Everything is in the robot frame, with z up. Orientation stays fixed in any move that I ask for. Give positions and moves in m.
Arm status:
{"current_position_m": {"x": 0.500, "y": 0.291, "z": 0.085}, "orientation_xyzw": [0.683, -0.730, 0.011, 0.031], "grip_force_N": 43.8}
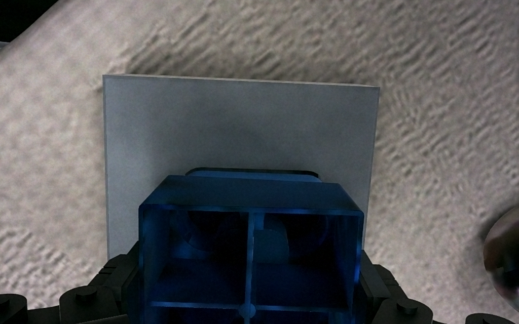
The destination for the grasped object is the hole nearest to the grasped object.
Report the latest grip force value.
43.8 N
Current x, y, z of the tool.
{"x": 0.500, "y": 0.291, "z": 0.085}
